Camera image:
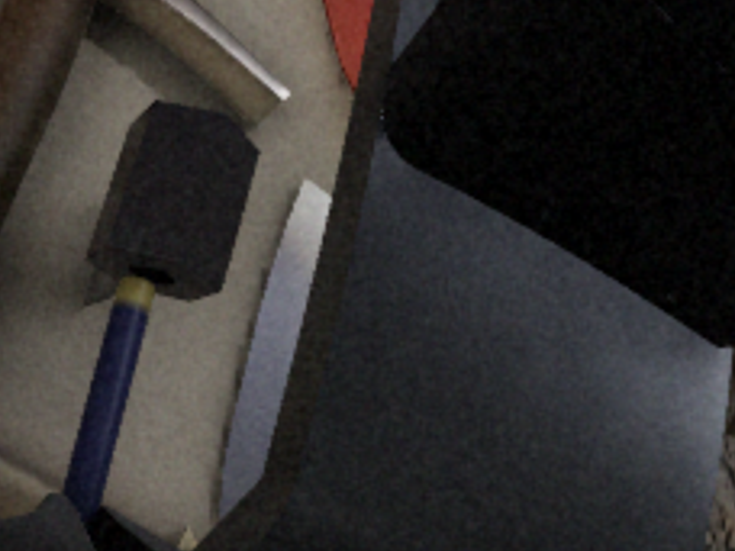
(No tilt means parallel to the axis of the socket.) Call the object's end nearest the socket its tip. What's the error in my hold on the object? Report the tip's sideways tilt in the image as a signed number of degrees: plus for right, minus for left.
-2°
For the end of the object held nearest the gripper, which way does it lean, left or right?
right
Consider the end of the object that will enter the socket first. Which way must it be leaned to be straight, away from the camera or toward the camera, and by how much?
Toward the camera, 8°
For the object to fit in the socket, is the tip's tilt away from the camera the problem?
Yes
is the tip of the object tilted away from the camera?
yes
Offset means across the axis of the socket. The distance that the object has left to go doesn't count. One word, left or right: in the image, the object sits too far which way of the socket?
left
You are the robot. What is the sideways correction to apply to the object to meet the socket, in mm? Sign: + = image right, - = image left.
+2 mm
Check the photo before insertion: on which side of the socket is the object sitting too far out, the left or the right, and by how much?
The left, 2 mm
